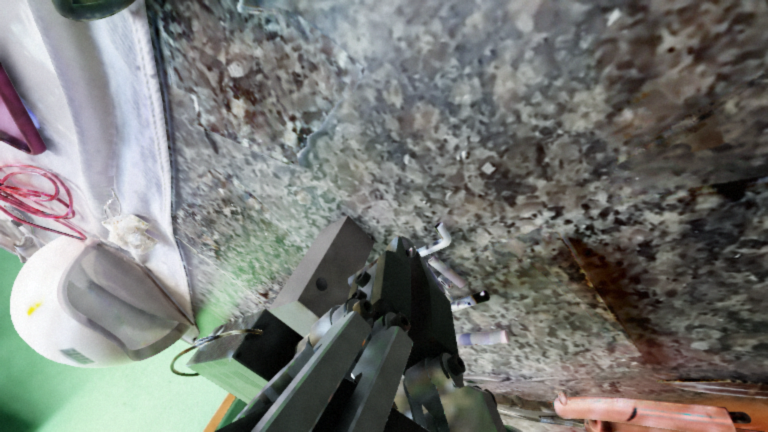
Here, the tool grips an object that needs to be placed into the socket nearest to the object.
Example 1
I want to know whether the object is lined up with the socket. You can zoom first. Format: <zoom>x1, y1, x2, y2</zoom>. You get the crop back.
<zoom>290, 260, 390, 360</zoom>
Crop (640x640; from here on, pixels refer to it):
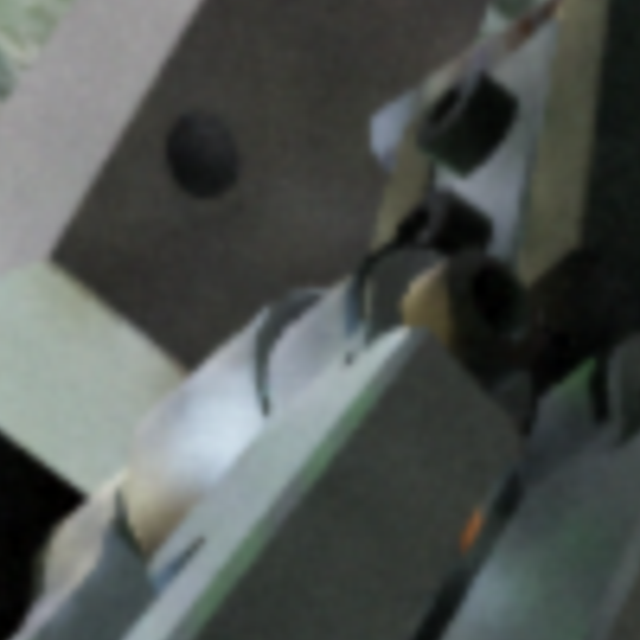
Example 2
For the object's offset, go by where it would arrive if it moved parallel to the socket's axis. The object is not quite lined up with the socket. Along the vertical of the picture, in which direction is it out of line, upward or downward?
Downward
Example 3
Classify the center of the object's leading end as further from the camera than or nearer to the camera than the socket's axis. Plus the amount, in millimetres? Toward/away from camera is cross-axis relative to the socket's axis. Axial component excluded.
further, 10.9 mm
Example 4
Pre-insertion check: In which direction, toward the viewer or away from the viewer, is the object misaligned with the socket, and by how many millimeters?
Away from the viewer, 10.9 mm
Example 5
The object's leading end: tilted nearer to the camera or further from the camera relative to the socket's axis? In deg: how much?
Can't tell exactly from this view: probably between 12.0° nearer and 19.0° further. I'd look again from closer, or from another side.
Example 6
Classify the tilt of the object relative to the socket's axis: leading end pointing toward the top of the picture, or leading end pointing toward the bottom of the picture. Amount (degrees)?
Unclear from this view: somewhere between 0.0° and 31.0° down. A closer look or another angle would help.
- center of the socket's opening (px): [204, 153]
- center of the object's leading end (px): [398, 144]
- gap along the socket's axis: 13.4 mm
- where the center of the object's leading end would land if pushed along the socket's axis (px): [307, 175]
